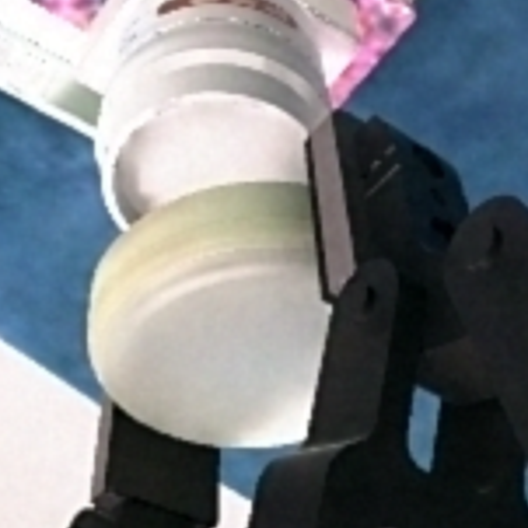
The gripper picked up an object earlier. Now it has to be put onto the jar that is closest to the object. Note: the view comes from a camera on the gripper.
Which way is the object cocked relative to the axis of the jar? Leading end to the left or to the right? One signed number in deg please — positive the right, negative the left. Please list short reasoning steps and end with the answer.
Leading end at [254, 302]
10 mm back along its center line: [259, 349]
If it were straight, that would be at [255, 347]
The difference has a component of 3.7 px to the right
At about 6.22 px/mm, that's 3.7 / 6.22 = 0.6 mm
Its tail end leans asin(0.6 / 10) = 3° that way, so its leading end points to the left
Answer: -3
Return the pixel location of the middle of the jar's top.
[215, 188]
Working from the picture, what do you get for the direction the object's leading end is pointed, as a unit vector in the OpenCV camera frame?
[-0.06, -0.68, 0.74]
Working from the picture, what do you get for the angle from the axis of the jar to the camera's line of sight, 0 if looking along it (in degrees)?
39
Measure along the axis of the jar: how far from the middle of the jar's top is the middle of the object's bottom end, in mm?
29.6 mm
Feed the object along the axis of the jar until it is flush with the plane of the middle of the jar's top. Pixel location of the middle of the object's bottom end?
[252, 190]
